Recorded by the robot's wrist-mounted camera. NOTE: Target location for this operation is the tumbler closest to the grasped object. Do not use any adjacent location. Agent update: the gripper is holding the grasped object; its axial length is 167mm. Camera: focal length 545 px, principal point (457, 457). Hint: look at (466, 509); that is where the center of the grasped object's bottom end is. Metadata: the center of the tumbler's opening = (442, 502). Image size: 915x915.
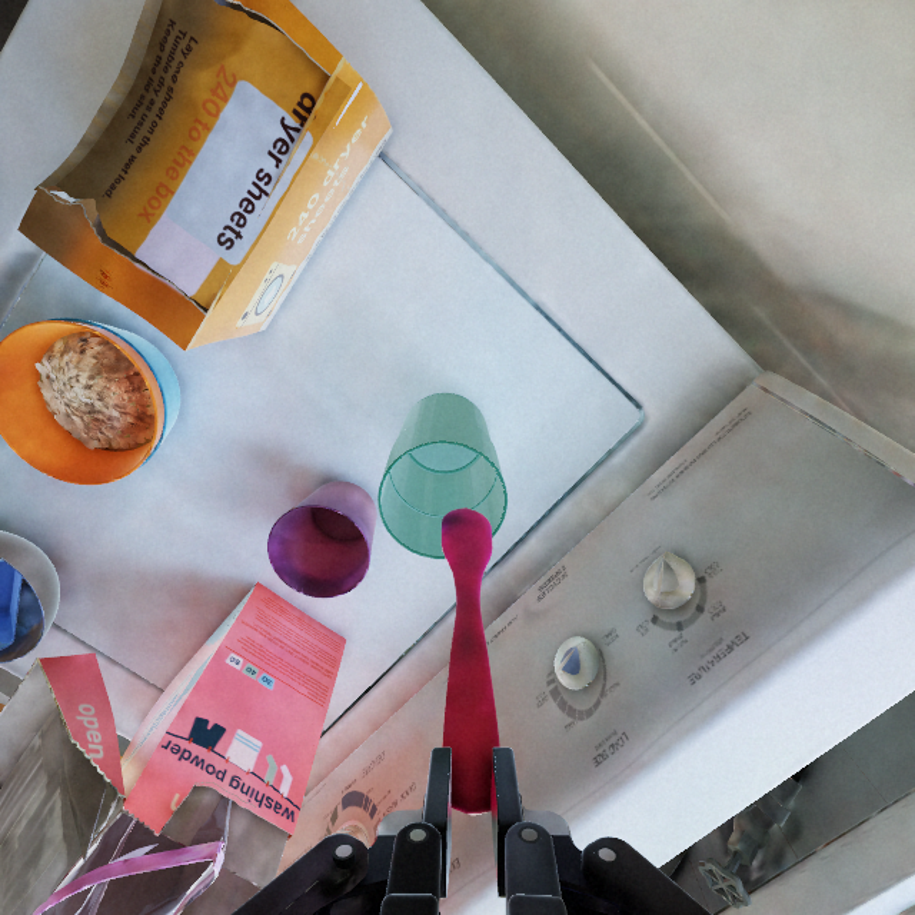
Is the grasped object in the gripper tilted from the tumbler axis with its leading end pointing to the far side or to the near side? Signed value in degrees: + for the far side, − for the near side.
-8

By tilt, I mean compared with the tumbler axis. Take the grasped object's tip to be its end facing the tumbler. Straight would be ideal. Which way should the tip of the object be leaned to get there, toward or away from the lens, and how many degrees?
Away from the lens, 8°

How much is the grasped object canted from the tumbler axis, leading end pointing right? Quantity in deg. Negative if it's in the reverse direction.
1

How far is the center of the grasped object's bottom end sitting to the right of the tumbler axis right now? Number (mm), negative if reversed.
14
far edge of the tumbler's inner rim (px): (443, 556)
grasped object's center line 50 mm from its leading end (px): (467, 566)
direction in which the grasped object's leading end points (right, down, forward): [0.00, -0.48, 0.88]
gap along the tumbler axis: 11 mm
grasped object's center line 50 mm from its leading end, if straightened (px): (468, 553)
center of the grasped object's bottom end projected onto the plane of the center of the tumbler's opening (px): (465, 501)
